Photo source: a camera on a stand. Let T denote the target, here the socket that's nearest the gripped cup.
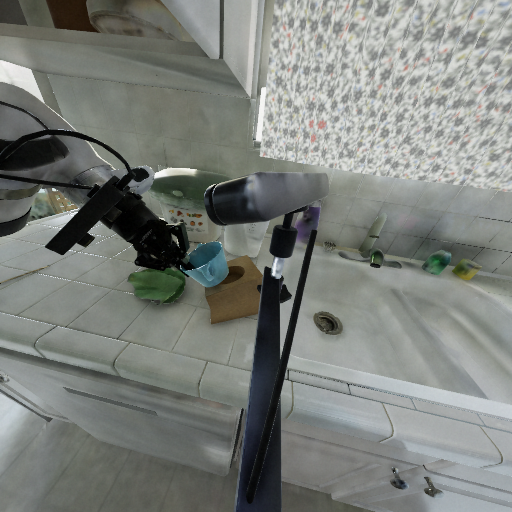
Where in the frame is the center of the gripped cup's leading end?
(215, 276)
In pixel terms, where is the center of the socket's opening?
(228, 274)
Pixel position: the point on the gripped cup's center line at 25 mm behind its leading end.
(210, 268)
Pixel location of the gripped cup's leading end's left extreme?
(202, 283)
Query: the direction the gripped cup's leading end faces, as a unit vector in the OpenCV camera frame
[0.37, 0.76, 0.54]
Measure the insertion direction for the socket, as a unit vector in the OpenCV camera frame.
[0.21, 0.89, 0.41]
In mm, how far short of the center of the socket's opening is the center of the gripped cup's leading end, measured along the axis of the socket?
Unclear at this size: about 0 to 41 mm. A closer look would settle it.
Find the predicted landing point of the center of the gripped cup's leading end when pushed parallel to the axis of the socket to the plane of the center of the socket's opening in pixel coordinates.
(217, 279)
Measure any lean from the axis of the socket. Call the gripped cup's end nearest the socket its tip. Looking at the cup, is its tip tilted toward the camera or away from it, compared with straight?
away
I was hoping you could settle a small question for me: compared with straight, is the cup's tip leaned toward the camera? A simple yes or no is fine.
No
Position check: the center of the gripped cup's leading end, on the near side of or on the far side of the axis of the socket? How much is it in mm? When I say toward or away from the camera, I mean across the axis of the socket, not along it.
Can't tell exactly from this view: probably between 9 mm to the near side and 12 mm to the far side. A closer look or another angle would help.
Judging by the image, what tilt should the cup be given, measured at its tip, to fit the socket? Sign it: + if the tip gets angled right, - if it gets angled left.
-12°
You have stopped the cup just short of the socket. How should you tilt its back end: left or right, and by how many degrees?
Right, 12°
